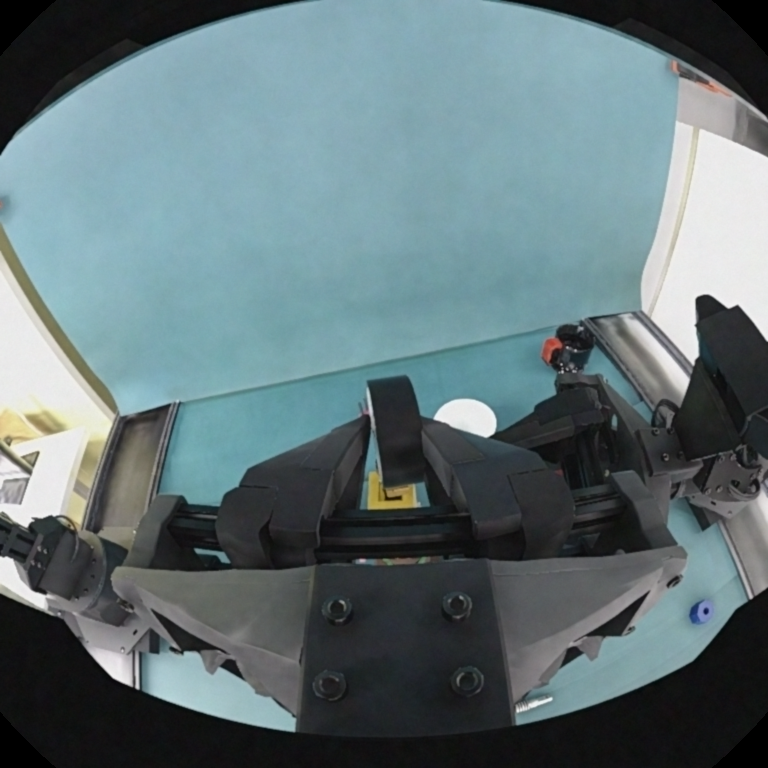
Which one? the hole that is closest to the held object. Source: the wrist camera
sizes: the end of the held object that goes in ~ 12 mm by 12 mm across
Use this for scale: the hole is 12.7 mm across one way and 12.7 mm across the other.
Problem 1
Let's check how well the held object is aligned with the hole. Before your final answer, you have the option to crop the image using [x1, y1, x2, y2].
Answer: [350, 430, 450, 530]
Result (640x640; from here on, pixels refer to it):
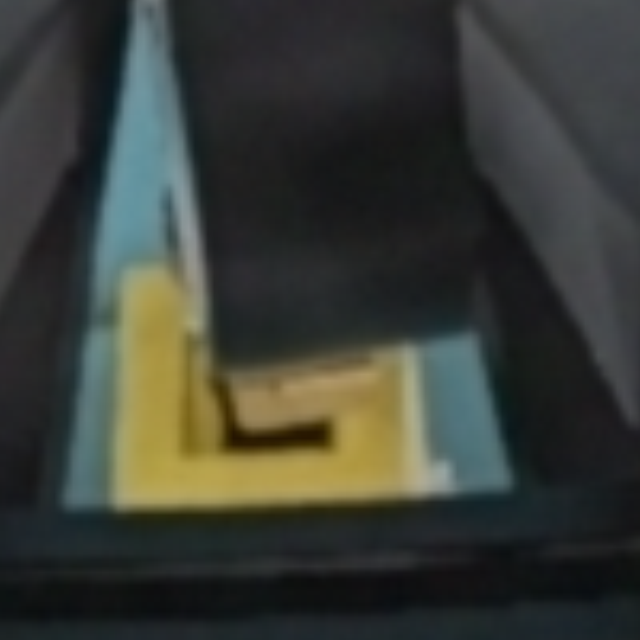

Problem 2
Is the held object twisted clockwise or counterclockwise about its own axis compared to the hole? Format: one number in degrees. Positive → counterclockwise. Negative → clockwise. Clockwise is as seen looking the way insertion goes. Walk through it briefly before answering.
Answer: Across its lower end, its midline runs from (235, 384) to (358, 363)
Matched to the hole, that would run from (235, 374) to (359, 373)
So it's rolled about 11° counterclockwise
So: 11

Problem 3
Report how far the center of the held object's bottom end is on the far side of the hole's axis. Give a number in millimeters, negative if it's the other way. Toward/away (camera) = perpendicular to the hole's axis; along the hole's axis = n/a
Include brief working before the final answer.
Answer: Lower end at (297, 374), hole at (260, 386)
Gap along the axis ≈ 5.3 mm
Pushed straight in, it lands at (303, 399)
Its miss has a component of 22.6 px closer to the camera
Scale that way ≈ 9.79 px/mm
Offset = 22.6 / 9.79 = 2.3 mm
So: -2.3

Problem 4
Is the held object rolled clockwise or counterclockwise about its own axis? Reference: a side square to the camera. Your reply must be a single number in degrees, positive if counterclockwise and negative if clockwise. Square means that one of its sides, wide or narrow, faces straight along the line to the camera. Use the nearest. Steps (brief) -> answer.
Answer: Across its lower end, its midline runs from (235, 384) to (358, 363)
Square to the camera, that would run from (235, 376) to (359, 371)
So it's rolled about 8° counterclockwise
So: 8

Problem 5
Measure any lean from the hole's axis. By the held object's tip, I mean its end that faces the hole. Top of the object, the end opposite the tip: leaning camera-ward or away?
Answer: Away

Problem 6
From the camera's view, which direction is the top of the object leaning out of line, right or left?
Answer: Right

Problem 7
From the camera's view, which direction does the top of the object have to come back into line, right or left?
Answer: Left
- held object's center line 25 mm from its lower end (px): (290, 215)
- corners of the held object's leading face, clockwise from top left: (225, 332), (346, 312), (370, 416), (246, 437)
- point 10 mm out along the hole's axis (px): (248, 337)
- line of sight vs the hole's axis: 26 deg
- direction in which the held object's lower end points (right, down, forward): [0.05, 0.74, 0.67]
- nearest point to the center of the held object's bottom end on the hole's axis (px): (254, 360)
